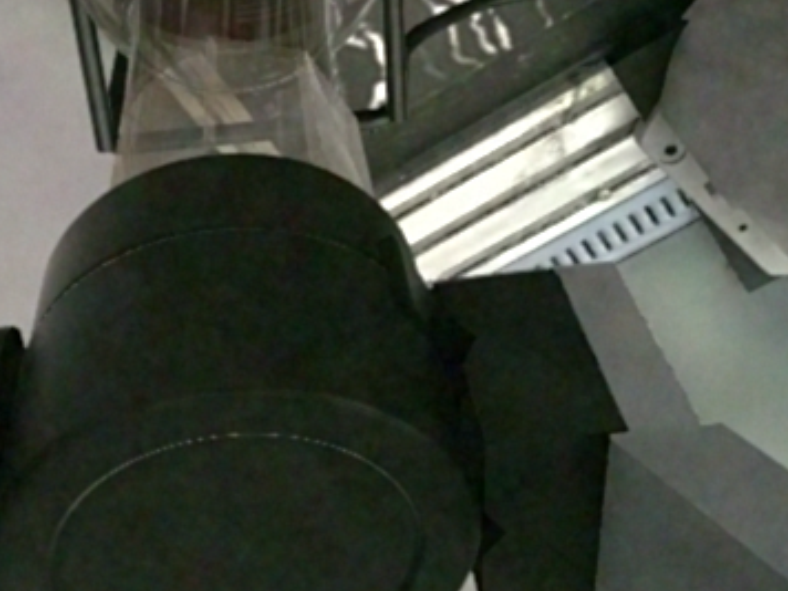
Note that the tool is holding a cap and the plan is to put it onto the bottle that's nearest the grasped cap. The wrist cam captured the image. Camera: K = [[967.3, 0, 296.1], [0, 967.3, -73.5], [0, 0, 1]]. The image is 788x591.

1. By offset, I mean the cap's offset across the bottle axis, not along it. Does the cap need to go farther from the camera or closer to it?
Farther from the camera, by 5 mm.
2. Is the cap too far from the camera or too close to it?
Too close to the camera, by 5 mm.
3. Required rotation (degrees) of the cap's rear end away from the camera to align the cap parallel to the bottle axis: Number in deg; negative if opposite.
-2
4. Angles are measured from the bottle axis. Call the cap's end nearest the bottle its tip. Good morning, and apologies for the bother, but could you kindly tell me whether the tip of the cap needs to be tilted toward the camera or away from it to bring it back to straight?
Away
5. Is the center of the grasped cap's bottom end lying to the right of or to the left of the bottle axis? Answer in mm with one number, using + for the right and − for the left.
-1
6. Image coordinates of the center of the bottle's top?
(237, 256)
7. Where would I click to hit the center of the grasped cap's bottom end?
(232, 300)
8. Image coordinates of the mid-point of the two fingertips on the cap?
(233, 345)
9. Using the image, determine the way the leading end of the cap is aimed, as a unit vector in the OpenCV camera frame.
[-0.08, -0.42, 0.90]
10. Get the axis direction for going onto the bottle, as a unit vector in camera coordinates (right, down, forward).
[-0.07, -0.38, 0.92]
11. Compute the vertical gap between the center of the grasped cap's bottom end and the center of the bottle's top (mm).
11 mm
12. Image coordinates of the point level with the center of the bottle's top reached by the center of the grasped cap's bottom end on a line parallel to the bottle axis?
(231, 219)
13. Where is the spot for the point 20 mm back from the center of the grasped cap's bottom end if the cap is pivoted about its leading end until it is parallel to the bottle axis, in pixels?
(235, 512)
